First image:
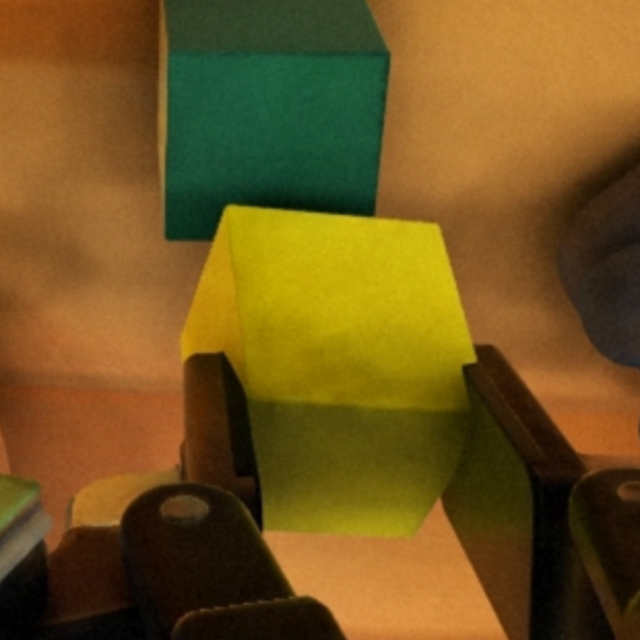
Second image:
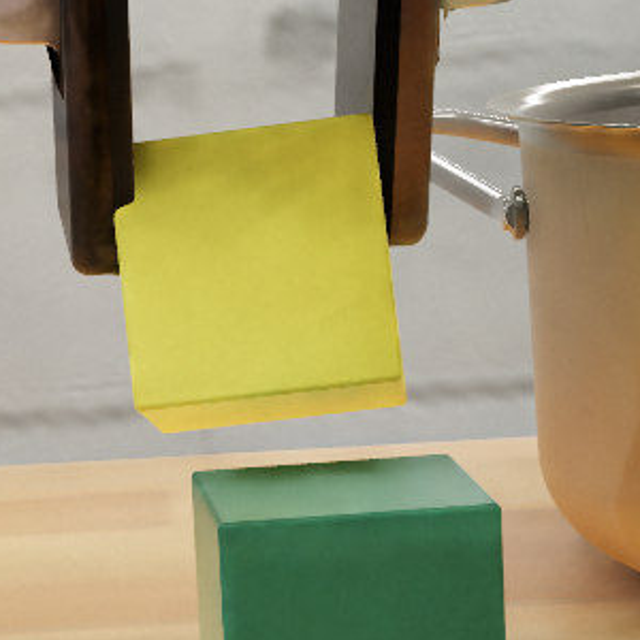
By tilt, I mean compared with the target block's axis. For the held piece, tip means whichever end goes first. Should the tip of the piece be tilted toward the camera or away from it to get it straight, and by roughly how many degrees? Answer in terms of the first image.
Away from the camera, 16°
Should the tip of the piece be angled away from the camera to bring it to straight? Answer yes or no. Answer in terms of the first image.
yes
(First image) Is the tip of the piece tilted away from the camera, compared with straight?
No
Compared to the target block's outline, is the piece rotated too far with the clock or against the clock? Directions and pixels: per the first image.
with
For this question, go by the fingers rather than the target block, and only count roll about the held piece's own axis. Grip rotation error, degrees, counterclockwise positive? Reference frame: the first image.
-10°
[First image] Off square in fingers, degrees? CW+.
+10°
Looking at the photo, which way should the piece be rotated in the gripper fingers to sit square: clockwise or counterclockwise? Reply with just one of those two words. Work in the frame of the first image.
counterclockwise
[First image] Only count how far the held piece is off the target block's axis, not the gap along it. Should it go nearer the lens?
Yes
